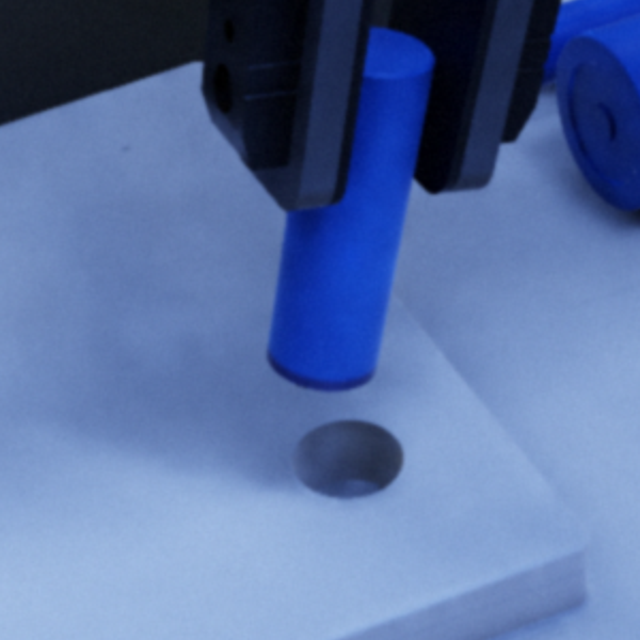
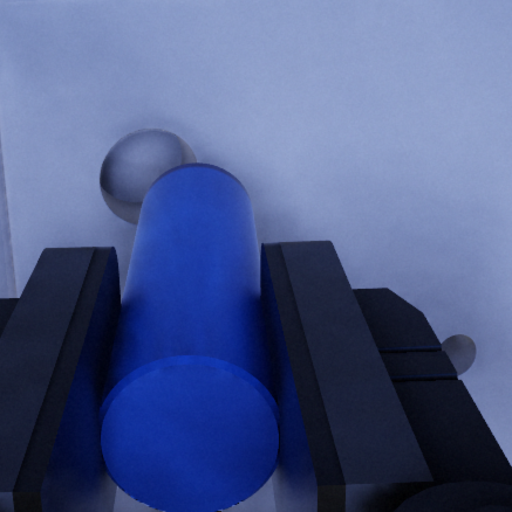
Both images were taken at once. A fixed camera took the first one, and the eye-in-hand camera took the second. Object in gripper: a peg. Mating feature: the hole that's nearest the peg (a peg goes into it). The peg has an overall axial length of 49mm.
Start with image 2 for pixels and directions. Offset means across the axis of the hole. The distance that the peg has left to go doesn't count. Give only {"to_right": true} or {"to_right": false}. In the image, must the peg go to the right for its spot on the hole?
{"to_right": false}

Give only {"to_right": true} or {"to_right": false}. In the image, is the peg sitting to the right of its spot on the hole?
{"to_right": true}

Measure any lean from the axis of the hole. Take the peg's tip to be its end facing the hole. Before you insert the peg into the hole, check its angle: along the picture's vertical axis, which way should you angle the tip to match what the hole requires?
Down

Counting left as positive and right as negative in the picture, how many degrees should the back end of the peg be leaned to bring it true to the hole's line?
-14°
